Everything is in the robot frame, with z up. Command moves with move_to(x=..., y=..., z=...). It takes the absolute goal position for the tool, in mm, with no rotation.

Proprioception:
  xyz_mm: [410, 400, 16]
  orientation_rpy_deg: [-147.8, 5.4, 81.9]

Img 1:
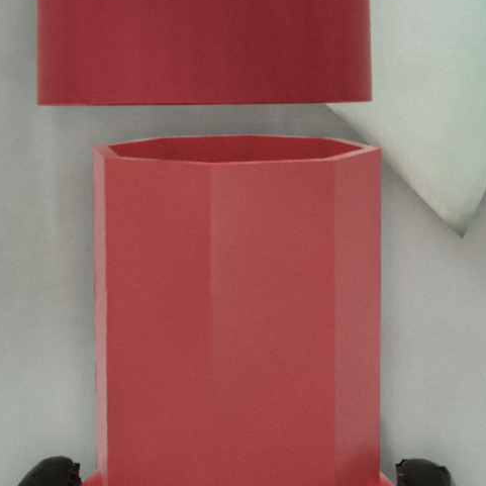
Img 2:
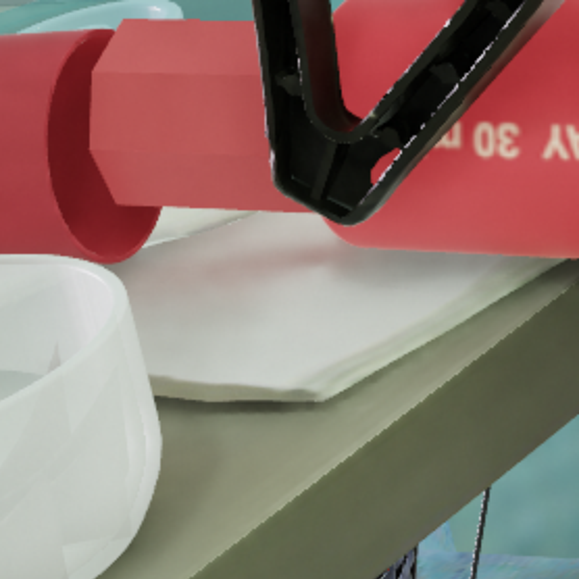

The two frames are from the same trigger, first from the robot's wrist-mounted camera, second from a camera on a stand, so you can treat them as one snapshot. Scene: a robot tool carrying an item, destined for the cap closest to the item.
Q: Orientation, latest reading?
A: [-147.8, 5.4, 81.9]
